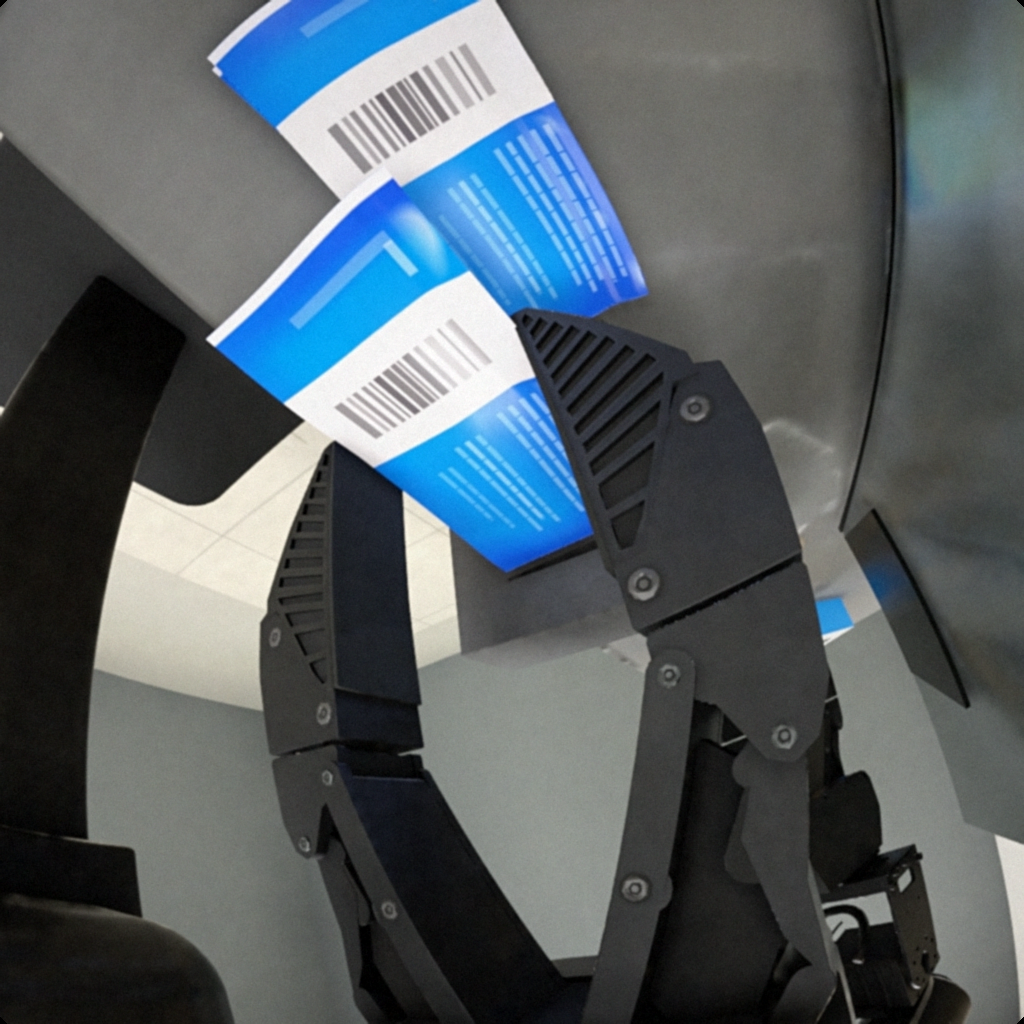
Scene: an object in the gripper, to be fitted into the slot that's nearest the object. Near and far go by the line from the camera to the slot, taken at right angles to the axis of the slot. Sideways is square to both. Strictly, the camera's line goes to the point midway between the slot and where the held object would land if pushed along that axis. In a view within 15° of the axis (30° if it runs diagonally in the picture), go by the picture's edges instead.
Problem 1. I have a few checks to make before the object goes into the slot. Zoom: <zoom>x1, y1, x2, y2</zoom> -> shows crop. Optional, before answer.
<zoom>210, 160, 760, 710</zoom>
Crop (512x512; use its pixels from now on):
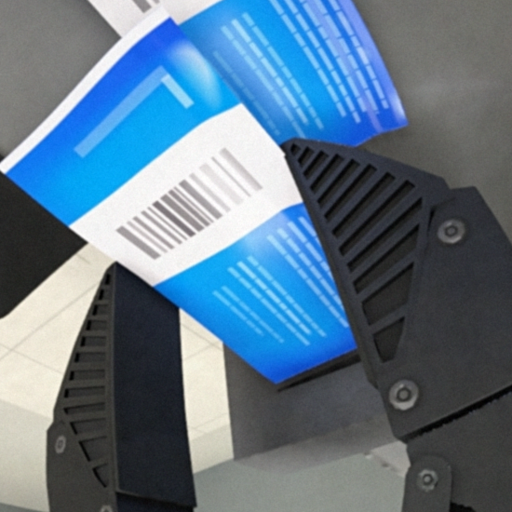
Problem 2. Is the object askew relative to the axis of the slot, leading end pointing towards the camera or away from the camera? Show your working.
If it were straight, the object would be seen about 32° from end-on
It's seen about 38° from end-on
Its rear end leans 38 - 32 = 6° away from the camera, so its leading end points towards the camera
So: towards
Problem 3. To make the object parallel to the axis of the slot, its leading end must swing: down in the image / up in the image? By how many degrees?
up, 1 degree
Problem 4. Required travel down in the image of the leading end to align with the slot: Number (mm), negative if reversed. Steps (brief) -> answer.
Leading end at (340, 356), slot at (341, 363)
Gap along the axis ≈ 4.0 mm
Pushed straight in, it lands at (344, 359)
Its miss has a component of 4.4 px up in the image
Scale that way ≈ 2.65 px/mm
Offset = 4.4 / 2.65 = 1.7 mm
So: +1.7
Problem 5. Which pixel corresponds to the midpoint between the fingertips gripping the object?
(220, 225)
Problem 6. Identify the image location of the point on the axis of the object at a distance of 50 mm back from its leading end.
(263, 281)
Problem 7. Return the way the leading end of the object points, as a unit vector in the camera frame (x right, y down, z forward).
[0.54, 0.48, 0.69]
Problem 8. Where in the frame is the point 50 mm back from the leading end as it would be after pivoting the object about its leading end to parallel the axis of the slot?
(271, 293)
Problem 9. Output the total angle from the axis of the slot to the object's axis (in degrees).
7 degrees
